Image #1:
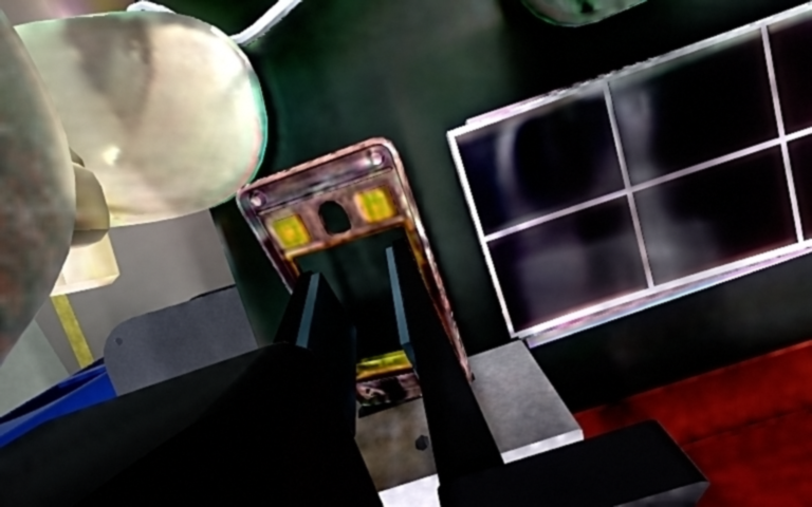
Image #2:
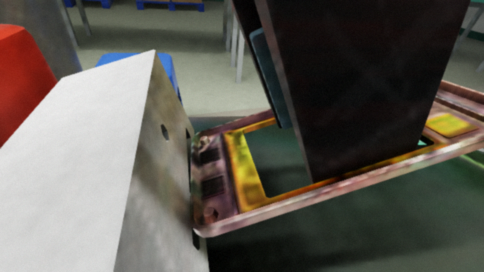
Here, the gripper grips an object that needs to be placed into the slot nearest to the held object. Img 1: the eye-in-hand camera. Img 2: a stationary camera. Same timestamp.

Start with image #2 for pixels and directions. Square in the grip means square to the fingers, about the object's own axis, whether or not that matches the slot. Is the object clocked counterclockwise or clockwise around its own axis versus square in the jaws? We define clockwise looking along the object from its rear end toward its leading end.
Clockwise
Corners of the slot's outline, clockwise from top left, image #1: (358, 406), (471, 369), (475, 379), (357, 418)
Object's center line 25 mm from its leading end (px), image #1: (394, 348)
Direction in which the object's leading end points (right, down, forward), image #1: [0.32, 0.86, 0.41]
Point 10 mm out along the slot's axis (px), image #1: (407, 376)
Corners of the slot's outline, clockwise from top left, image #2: (185, 126), (190, 135), (200, 253), (192, 244)
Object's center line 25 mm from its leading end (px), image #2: (262, 153)
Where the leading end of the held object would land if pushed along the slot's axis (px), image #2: (191, 176)
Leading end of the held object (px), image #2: (192, 175)
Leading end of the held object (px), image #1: (415, 392)
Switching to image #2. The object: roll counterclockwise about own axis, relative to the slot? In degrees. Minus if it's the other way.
-8.7
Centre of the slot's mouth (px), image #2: (191, 175)
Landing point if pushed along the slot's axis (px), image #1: (415, 393)
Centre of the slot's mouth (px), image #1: (415, 393)
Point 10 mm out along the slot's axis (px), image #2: (219, 166)
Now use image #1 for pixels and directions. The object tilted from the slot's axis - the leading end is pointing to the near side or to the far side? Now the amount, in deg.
0.6° to the far side
